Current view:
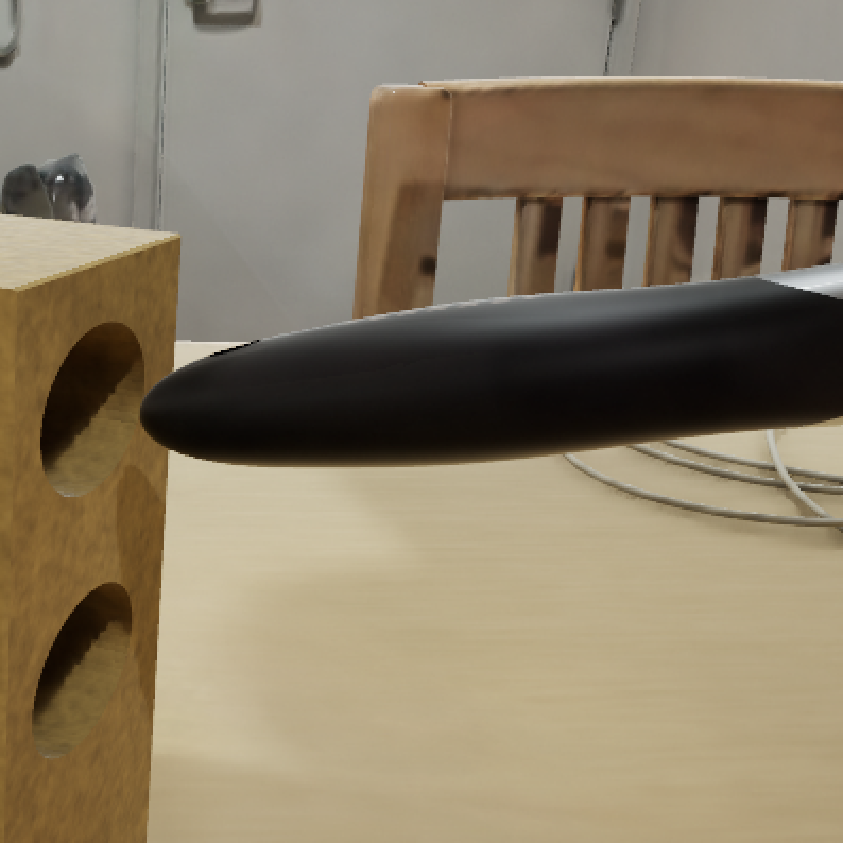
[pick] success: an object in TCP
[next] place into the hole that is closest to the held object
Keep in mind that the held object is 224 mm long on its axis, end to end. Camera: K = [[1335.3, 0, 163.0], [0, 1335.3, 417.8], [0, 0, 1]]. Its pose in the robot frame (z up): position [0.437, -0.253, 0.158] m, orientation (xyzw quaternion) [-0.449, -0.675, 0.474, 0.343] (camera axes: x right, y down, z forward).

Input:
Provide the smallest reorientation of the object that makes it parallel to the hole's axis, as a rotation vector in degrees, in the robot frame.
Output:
[-14, 0, -1]
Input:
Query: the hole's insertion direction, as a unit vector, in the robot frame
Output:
[0.00, -1.00, 0.00]
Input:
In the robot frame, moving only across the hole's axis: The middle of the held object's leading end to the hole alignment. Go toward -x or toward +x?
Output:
+x
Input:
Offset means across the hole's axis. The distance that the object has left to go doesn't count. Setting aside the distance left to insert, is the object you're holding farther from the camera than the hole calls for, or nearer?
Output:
Farther
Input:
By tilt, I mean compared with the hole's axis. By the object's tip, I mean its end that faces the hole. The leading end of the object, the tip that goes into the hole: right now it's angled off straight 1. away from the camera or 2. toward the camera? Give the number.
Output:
1
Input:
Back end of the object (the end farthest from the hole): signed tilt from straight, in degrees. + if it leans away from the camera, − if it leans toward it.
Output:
-4°
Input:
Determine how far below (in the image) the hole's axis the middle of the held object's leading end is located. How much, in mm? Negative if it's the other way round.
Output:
0
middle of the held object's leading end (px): [143, 414]
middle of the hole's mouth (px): [96, 408]
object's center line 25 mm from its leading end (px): [322, 395]
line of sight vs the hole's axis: 68°
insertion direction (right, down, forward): [-0.93, -0.15, 0.33]
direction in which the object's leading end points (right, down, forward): [-0.92, 0.09, 0.38]
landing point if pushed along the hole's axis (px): [107, 408]
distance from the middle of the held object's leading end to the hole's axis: 4 mm
